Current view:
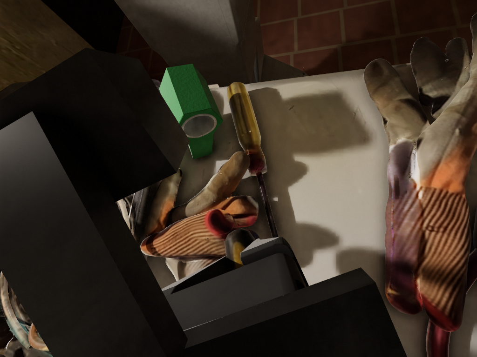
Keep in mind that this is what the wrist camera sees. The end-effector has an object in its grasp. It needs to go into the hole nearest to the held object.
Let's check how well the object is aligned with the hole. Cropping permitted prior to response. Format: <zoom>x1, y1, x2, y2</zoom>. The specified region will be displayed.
<zoom>120, 80, 310, 270</zoom>
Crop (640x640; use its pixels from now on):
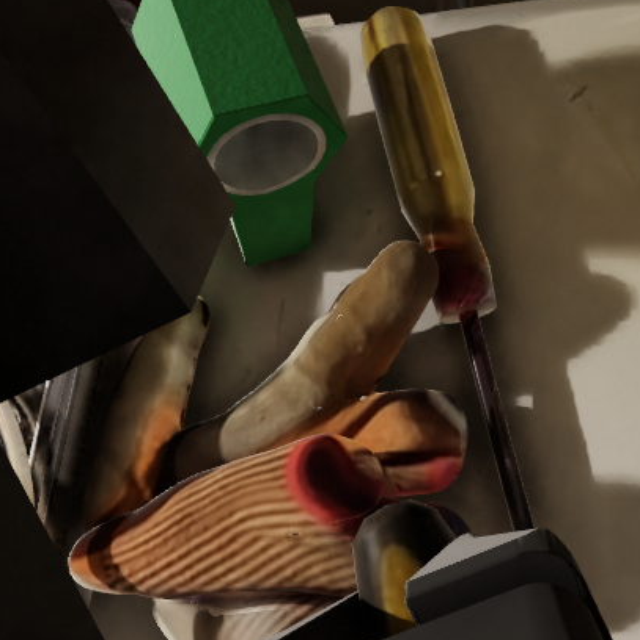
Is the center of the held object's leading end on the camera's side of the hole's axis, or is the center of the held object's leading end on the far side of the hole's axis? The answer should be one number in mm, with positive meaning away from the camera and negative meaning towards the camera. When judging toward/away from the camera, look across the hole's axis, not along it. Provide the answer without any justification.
5.5
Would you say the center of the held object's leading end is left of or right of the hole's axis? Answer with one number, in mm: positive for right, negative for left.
-3.6
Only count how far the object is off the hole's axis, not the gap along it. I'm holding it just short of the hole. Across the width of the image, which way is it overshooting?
To the left.
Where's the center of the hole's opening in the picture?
(267, 157)
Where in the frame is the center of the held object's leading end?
(385, 505)
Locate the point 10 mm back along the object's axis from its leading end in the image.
(401, 546)
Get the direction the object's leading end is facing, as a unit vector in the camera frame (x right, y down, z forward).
[-0.38, -0.87, 0.30]
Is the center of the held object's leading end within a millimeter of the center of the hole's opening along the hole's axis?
No
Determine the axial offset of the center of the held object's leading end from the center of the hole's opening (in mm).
99.1
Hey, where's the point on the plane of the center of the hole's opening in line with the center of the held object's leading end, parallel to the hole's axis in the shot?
(259, 172)
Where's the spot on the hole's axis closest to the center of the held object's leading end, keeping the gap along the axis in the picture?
(399, 498)
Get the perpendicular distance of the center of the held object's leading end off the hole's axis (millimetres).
6.6
